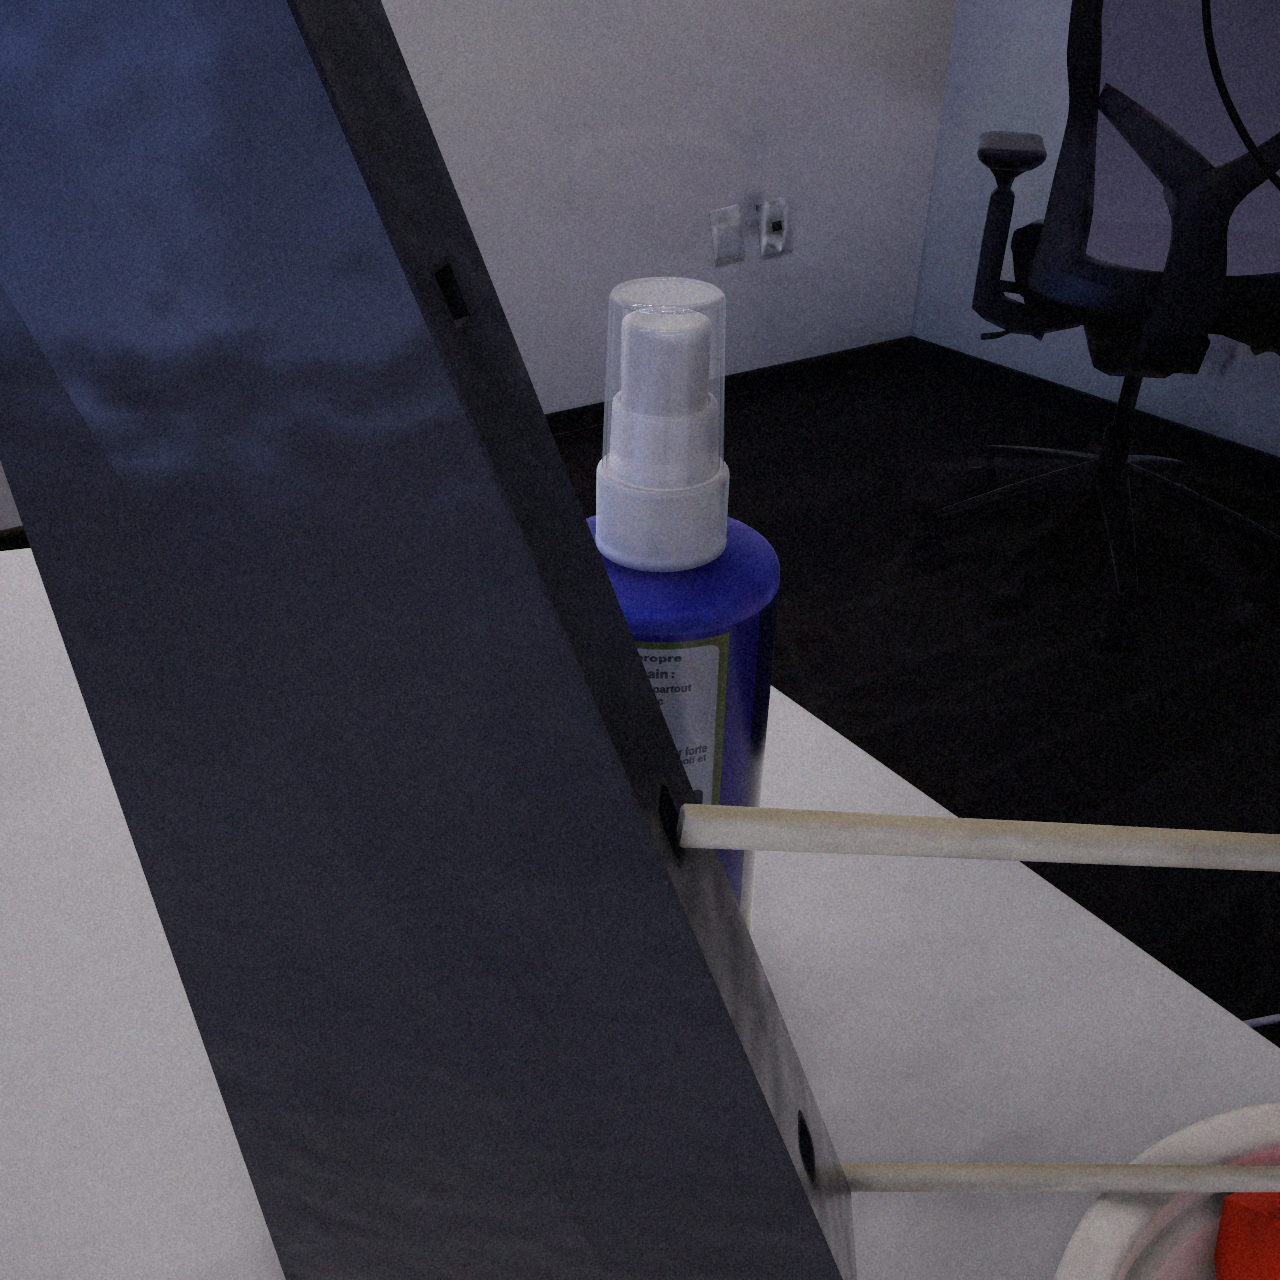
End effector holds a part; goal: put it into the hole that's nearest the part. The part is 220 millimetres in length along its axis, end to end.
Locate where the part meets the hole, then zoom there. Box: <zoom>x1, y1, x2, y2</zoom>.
<zoom>610, 750, 850, 990</zoom>
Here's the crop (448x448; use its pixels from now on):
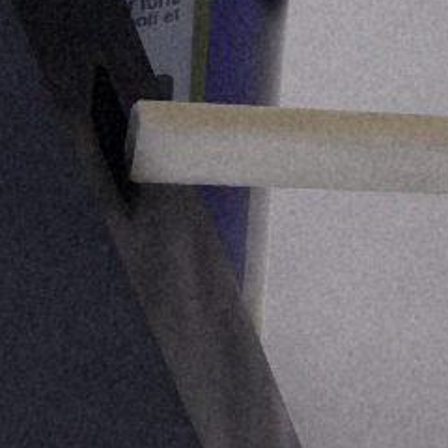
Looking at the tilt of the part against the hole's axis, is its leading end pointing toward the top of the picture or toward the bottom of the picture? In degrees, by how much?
Up, 13°
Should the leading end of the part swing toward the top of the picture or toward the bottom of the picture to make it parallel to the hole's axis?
Down
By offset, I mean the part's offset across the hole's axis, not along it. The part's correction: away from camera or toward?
Away from the camera.
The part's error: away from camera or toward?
Toward the camera.
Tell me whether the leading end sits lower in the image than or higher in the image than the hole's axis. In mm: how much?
Lower, 0.8 mm
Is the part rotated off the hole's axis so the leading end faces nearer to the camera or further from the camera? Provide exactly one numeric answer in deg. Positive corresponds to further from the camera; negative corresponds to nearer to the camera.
-26
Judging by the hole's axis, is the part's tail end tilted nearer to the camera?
No
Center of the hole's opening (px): (113, 132)
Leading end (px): (130, 140)
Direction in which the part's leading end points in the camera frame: [-0.99, -0.07, -0.14]
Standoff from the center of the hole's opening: 1.8 mm
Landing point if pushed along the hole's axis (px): (106, 145)
